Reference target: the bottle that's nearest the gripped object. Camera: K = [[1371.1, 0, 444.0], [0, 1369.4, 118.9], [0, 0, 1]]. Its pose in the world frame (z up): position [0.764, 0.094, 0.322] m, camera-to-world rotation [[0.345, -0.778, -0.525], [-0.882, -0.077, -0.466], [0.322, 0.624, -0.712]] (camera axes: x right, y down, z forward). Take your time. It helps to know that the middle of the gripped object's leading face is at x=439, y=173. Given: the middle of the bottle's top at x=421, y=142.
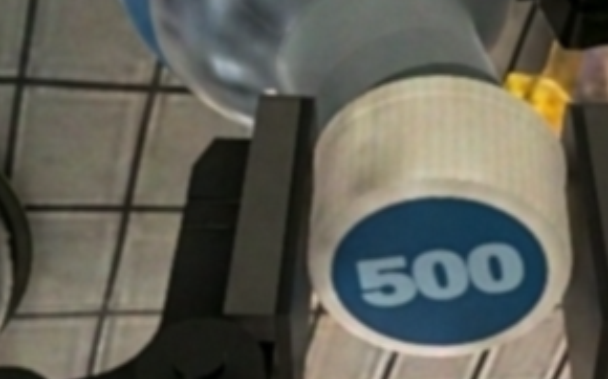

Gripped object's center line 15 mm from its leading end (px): x=439, y=262
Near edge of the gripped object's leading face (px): x=398, y=79
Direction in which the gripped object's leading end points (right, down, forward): [-0.01, -0.65, 0.76]
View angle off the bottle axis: 45 degrees
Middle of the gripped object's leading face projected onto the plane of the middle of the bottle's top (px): x=423, y=141
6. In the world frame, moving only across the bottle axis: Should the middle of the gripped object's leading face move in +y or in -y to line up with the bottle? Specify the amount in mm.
+y, 0.2 mm
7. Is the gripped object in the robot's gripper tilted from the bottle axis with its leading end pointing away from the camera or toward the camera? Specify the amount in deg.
Away, 7 degrees
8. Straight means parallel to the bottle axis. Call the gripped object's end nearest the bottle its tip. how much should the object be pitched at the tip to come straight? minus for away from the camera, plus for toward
+7°
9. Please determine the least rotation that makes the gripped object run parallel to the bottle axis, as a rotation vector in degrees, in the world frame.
[17, 6, 0]
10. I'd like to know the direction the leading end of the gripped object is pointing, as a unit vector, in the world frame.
[0.10, -0.30, -0.95]
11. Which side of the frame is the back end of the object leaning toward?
Left
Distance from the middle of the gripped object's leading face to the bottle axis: 0.3 mm
